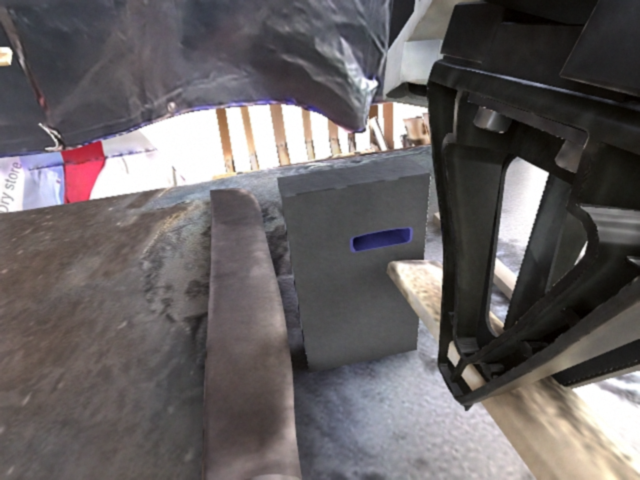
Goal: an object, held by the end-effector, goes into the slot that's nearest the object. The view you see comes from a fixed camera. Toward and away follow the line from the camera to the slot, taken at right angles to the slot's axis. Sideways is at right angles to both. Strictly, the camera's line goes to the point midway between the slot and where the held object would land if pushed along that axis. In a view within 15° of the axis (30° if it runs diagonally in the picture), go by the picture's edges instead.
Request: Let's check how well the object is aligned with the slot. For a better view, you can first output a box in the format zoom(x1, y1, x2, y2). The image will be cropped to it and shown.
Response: zoom(280, 130, 630, 480)
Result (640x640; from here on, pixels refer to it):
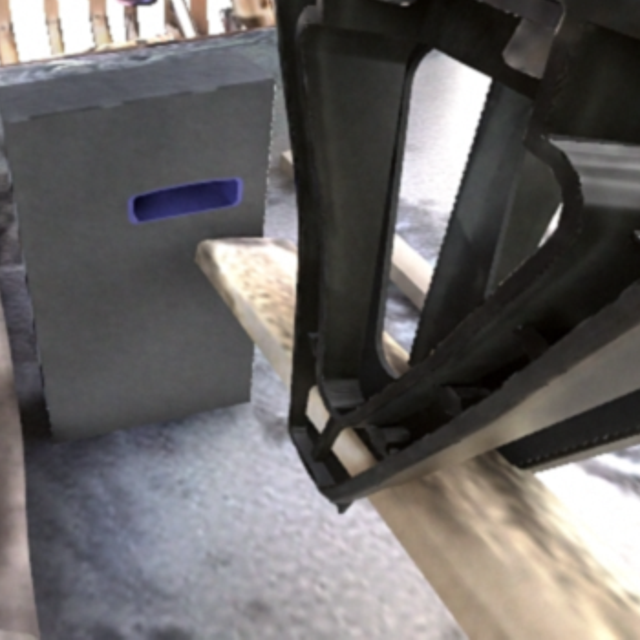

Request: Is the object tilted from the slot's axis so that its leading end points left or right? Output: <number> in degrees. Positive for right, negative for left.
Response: -3

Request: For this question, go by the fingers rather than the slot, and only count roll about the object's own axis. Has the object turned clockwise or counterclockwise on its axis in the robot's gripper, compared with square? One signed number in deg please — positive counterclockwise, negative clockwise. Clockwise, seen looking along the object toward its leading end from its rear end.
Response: 3

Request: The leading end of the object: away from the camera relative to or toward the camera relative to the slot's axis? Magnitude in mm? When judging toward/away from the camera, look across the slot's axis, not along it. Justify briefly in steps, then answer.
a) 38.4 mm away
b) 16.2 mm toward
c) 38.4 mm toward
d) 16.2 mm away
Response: Leading end at (243, 249), slot at (186, 199)
Gap along the axis ≈ 4.9 mm
Pushed straight in, it lands at (234, 237)
Its miss has a component of 58.8 px away from the camera
Scale that way ≈ 3.64 px/mm
Offset = 58.8 / 3.64 = 16.2 mm
Answer: d

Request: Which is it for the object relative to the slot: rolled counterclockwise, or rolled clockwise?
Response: clockwise

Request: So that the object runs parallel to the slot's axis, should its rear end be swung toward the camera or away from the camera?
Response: away

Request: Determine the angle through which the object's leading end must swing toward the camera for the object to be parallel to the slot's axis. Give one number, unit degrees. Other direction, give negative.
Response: 2

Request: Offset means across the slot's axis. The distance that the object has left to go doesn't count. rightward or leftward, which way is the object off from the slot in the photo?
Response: rightward

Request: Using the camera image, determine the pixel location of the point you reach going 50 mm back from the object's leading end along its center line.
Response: (394, 421)

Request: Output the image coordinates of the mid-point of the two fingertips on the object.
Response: (374, 456)

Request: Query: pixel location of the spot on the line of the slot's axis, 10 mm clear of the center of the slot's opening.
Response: (203, 224)

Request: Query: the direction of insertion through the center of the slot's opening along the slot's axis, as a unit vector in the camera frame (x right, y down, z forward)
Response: [-0.18, -0.49, 0.85]

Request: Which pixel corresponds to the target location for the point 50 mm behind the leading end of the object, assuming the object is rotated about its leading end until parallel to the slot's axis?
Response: (384, 437)
